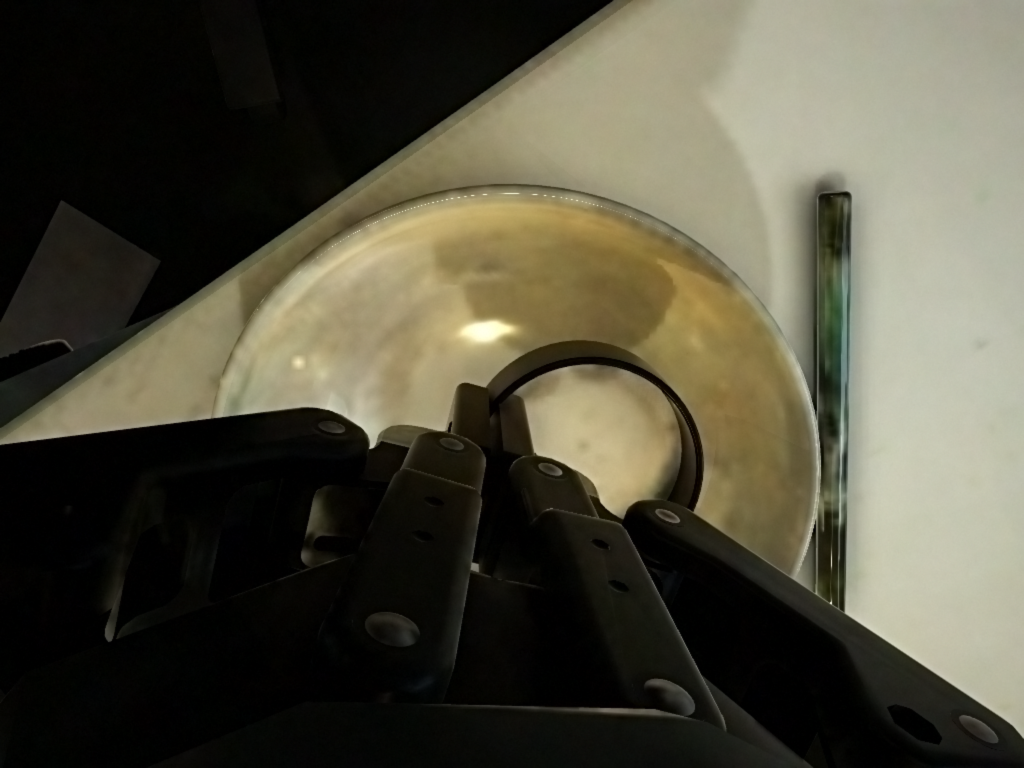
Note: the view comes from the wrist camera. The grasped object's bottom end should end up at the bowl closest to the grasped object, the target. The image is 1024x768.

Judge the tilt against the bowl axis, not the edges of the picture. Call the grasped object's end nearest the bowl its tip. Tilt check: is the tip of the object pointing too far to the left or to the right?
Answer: left

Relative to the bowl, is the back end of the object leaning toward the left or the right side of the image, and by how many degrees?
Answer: Toward the right side, 4 degrees

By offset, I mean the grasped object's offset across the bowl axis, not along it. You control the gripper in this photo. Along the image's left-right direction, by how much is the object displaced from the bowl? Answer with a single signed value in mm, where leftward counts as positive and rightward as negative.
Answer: -16.2 mm

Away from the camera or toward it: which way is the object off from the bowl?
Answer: toward

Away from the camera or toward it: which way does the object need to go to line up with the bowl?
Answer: away
